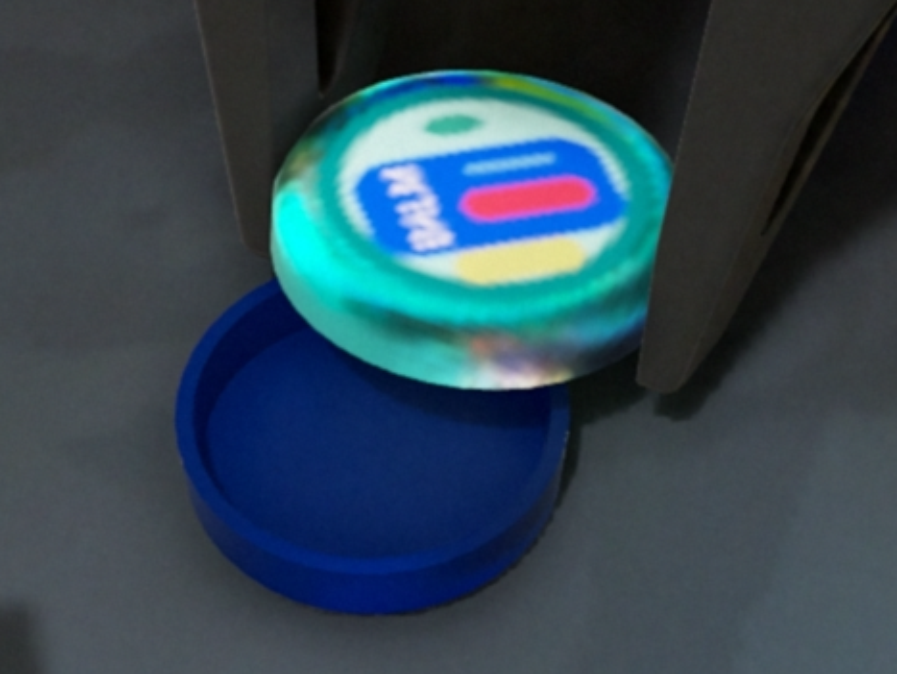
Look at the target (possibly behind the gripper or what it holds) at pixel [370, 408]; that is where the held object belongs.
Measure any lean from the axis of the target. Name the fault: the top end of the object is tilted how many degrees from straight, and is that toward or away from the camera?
10 degrees away from the camera
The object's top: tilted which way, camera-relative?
Away from the camera.
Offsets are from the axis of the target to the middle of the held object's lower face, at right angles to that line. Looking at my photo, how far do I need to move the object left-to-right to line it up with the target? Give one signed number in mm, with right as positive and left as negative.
-10 mm
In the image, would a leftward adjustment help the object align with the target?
Yes
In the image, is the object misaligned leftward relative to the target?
No
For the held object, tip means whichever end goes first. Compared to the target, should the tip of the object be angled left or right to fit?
Right.
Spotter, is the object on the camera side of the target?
No
